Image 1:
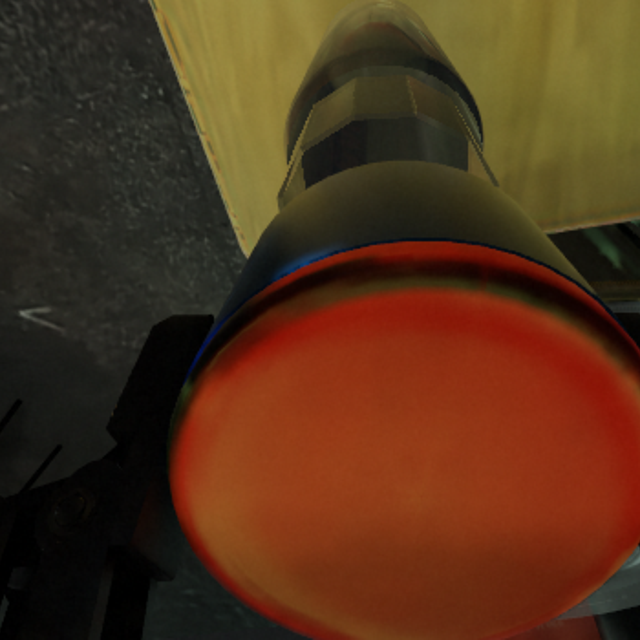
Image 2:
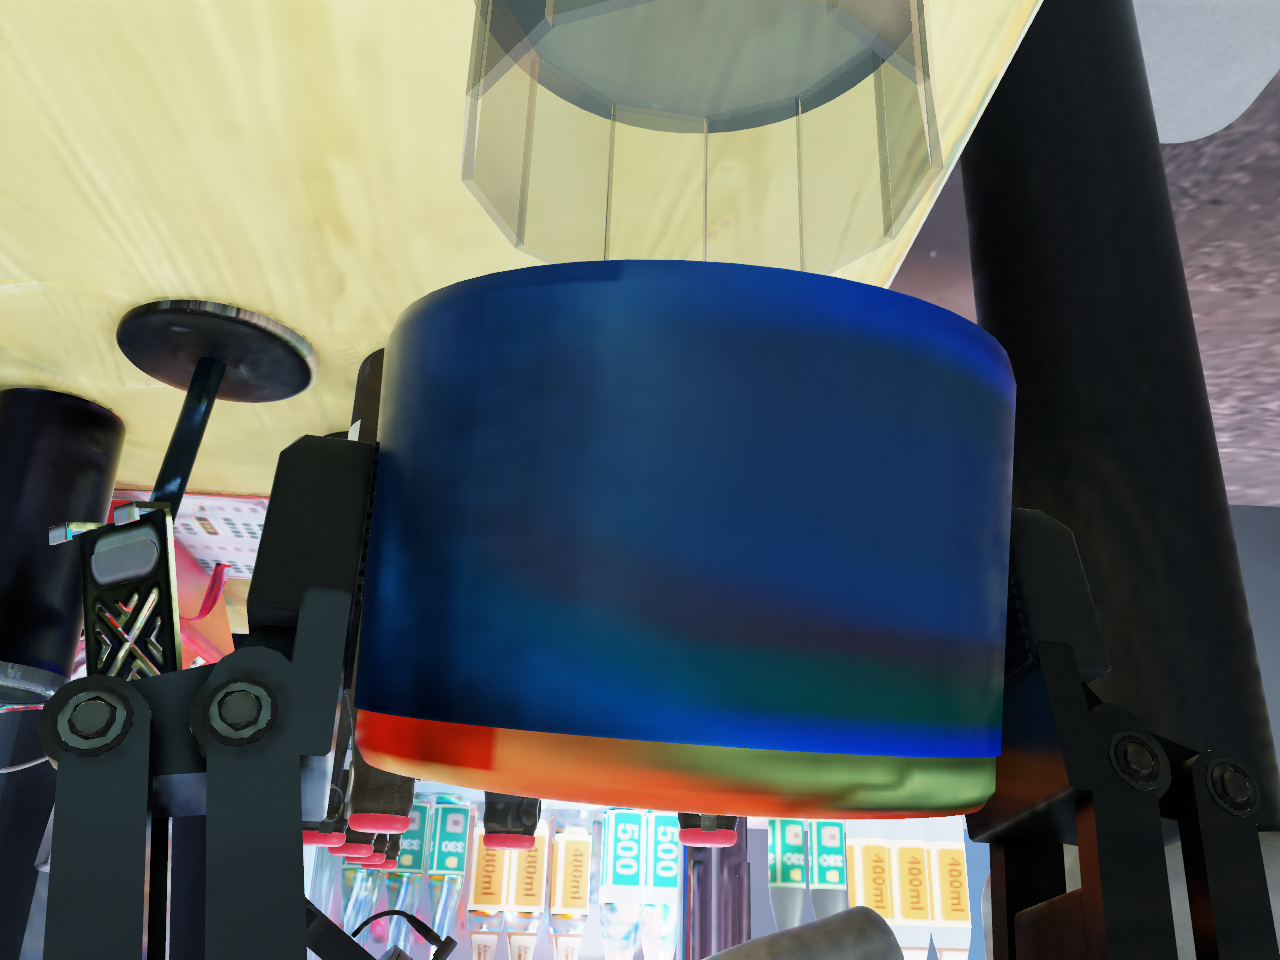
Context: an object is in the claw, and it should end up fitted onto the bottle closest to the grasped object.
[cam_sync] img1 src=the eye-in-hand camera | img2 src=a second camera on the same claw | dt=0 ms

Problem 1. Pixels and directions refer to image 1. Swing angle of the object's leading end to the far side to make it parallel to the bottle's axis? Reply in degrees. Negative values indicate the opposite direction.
-12
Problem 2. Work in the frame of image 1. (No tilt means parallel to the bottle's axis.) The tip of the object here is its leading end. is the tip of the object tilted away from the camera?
yes
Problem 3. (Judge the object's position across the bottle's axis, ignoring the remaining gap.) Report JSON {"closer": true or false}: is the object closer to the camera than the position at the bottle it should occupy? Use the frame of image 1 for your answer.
{"closer": false}
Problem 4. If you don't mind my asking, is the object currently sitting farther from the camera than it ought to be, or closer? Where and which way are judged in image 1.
farther
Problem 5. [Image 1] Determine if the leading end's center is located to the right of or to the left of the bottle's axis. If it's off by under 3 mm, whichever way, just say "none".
none
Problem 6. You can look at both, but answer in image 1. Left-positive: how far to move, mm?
0.9 mm
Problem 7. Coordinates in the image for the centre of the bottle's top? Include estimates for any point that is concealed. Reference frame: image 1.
(389, 216)
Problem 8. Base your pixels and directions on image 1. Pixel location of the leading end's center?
(400, 310)
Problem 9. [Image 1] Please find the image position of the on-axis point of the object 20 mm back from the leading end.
(407, 376)
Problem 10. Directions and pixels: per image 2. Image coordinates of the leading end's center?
(695, 374)
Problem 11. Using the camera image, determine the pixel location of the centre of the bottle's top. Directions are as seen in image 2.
(698, 174)
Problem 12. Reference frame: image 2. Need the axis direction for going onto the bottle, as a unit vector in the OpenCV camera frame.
[0.03, -0.92, 0.38]
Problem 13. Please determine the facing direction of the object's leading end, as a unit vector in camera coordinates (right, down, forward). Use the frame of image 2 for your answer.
[0.07, -0.98, 0.18]
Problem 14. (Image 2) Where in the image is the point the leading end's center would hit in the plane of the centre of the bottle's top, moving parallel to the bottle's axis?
(698, 148)
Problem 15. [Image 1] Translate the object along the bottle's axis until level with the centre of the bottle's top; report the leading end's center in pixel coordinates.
(393, 231)
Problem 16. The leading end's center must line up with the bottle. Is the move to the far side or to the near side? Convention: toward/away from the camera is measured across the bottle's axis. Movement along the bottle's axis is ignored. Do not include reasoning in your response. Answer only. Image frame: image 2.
far side
